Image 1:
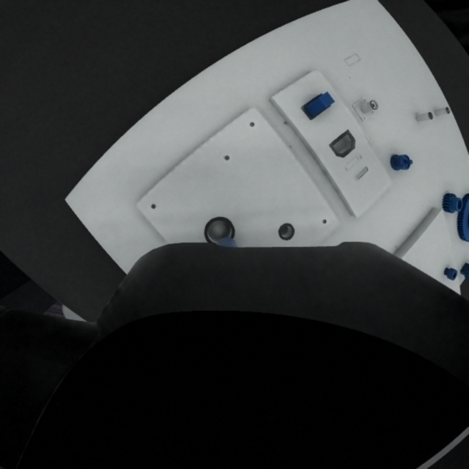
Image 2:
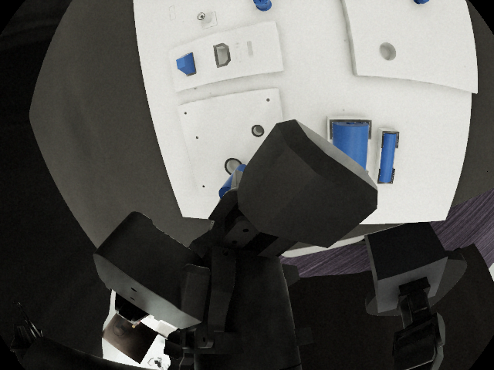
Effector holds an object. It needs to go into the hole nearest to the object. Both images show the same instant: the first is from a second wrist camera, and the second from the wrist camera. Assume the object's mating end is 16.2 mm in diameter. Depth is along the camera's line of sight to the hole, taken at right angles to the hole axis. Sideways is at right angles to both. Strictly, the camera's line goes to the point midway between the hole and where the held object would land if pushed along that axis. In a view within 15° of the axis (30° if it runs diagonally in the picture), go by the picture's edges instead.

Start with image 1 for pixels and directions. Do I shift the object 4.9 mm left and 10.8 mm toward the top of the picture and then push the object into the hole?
Yes. It's already straight, so go ahead.
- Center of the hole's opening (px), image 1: (219, 232)
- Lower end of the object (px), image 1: (226, 248)
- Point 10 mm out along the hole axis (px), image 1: (220, 235)
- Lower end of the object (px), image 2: (243, 170)
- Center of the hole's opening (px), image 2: (233, 167)
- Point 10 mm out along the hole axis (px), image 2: (230, 171)
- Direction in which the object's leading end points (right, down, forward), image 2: [0.27, -0.47, 0.84]
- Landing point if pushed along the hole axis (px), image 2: (244, 169)
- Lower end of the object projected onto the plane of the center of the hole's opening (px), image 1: (226, 247)
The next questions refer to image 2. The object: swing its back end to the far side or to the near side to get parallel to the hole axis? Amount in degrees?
Unclear from this view: somewhere between 5° to the near side and 26° to the far side. I'd look again from closer, or from another side.
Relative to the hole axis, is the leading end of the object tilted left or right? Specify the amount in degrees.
Unclear from this view: somewhere between 12° left and 19° right. A closer look or another angle would help.
